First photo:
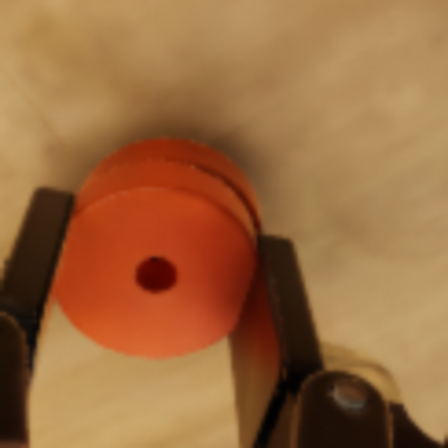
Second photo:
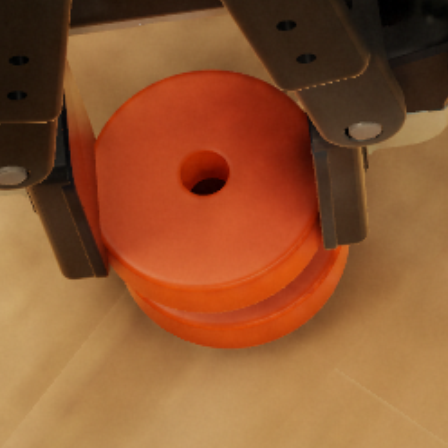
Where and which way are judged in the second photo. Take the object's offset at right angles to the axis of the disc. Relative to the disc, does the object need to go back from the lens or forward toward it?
Forward toward the lens, 1.6 mm.
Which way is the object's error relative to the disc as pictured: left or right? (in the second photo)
Left
